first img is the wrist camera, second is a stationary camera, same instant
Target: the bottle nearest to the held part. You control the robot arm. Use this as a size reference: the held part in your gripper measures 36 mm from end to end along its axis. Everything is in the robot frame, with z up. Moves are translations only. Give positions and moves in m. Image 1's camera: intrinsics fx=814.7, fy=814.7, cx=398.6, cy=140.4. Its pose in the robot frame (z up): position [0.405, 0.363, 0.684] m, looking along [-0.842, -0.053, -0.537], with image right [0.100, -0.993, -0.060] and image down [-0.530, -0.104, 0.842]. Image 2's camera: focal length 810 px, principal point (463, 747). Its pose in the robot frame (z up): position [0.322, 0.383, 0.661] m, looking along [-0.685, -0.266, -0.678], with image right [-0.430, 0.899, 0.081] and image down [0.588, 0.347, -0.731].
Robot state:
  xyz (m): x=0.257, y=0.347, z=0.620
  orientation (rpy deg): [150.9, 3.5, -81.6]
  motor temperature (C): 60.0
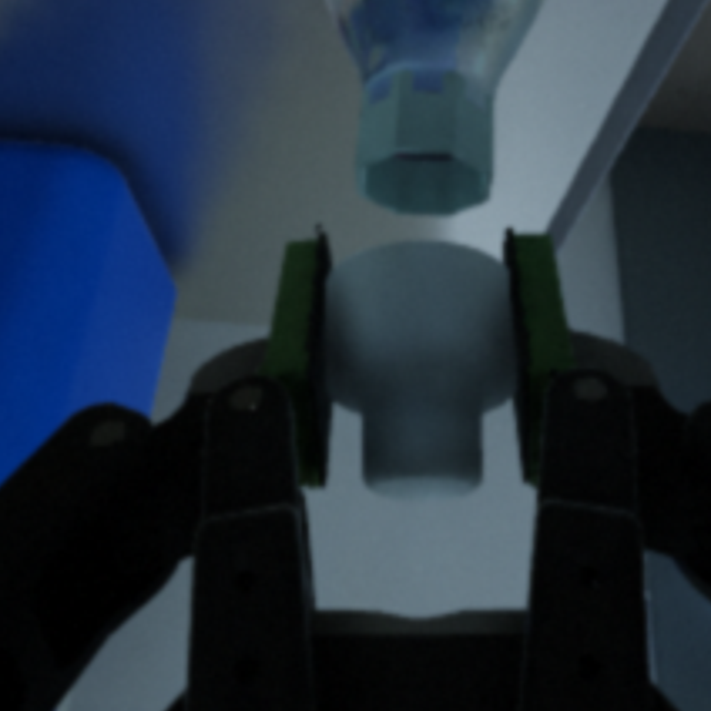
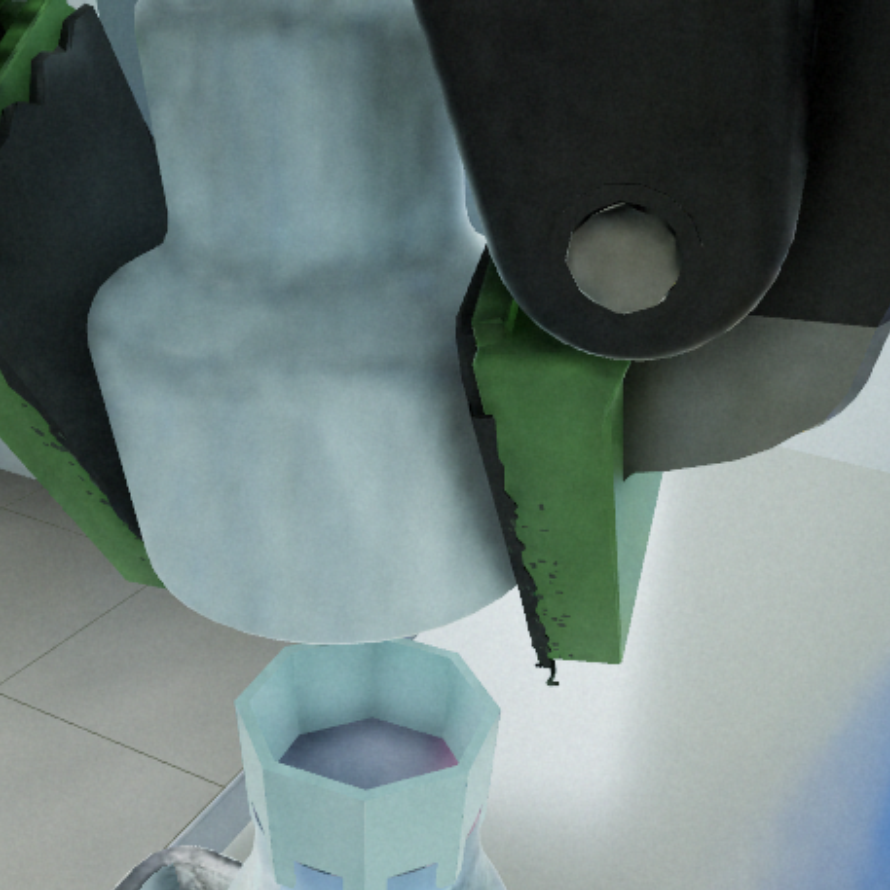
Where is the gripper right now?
x=0.257, y=0.347, z=0.620

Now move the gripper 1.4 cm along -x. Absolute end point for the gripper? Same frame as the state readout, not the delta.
x=0.243, y=0.347, z=0.620
